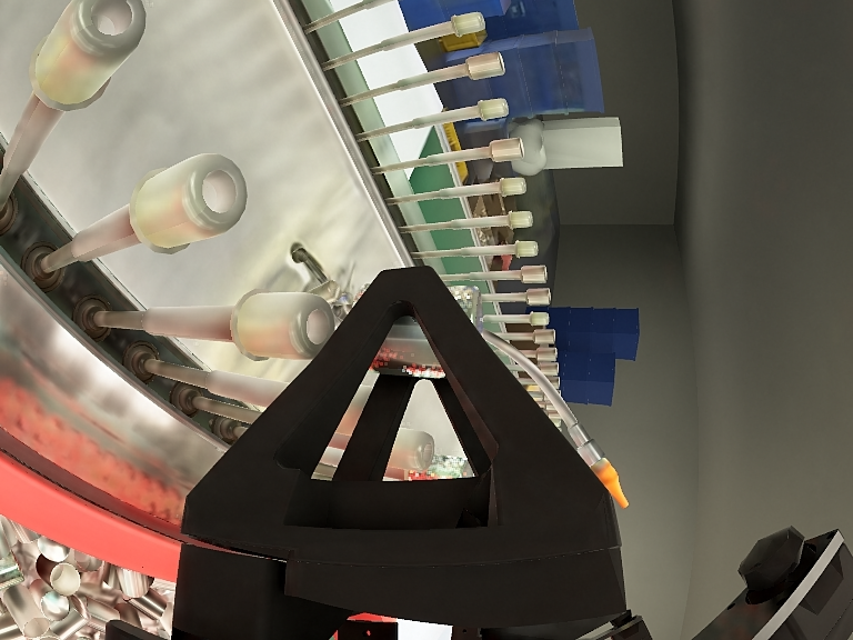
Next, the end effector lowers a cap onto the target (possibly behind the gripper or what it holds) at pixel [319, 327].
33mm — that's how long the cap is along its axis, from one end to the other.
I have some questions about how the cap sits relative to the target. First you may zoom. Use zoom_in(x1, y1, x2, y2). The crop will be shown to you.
zoom_in(300, 200, 560, 460)
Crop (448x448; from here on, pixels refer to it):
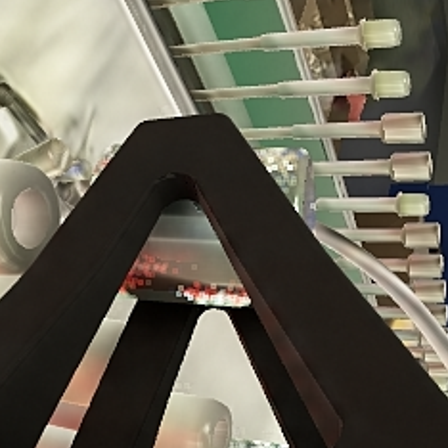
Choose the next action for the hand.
Swing the cap's rear end 13.4° nearer to the camera, pivoting on its leading end. Shift the cap 5.5 mm nearer to the camera. Then guide it straight on.
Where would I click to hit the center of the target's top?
(33, 218)
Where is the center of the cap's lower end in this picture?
(114, 220)
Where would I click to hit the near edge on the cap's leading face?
(85, 219)
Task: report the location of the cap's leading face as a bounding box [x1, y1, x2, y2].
[85, 144, 138, 297]
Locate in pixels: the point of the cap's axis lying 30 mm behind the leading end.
(294, 229)
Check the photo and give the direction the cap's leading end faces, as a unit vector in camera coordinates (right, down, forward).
[-0.98, -0.04, 0.20]
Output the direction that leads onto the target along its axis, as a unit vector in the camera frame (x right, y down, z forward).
[-0.90, -0.03, 0.43]
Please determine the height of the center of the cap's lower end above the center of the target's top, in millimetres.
13.3 mm
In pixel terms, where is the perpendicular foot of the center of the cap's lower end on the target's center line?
(96, 222)
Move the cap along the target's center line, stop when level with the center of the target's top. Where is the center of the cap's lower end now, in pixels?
(53, 217)
